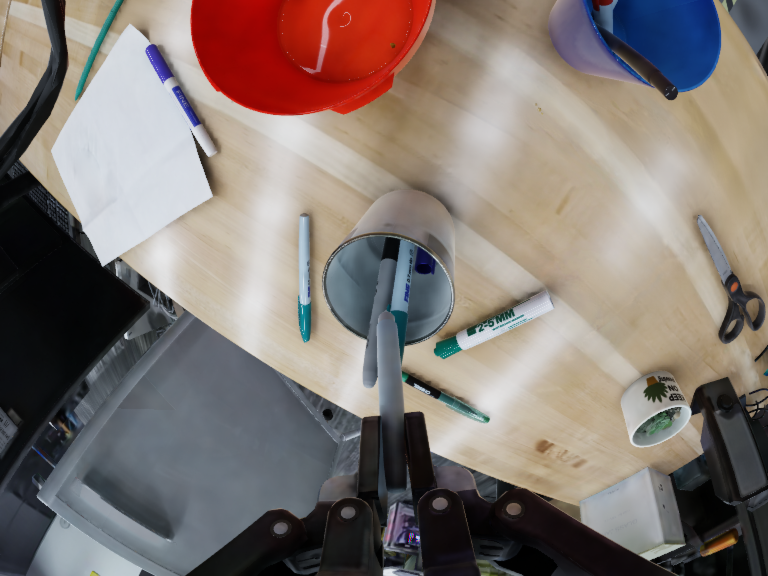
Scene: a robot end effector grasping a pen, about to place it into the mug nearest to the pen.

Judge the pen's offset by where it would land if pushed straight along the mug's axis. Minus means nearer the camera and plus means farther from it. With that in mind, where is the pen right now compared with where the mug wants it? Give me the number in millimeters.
+4.5 mm

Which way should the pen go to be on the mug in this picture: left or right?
left

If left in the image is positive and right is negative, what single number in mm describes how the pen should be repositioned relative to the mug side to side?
+2.3 mm

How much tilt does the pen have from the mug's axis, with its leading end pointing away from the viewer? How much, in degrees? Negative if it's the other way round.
5

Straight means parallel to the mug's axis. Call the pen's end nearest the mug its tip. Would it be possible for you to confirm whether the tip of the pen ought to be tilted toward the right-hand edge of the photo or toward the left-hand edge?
It ought to be tilted toward the right-hand edge.

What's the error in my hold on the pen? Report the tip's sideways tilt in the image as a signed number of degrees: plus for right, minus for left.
-12°

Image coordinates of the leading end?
(385, 310)

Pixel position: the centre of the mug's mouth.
(386, 296)

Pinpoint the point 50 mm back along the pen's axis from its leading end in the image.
(390, 378)

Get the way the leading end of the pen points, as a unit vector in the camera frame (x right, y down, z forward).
[-0.03, -0.52, 0.85]

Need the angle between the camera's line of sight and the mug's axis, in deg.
36 degrees

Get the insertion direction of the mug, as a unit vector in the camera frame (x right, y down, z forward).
[0.20, -0.53, 0.82]

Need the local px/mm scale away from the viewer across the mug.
1.5

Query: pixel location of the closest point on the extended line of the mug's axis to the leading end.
(384, 302)

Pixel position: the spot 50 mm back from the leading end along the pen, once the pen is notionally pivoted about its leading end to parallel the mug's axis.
(363, 378)

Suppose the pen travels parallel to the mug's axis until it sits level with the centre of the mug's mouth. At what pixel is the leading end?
(387, 304)
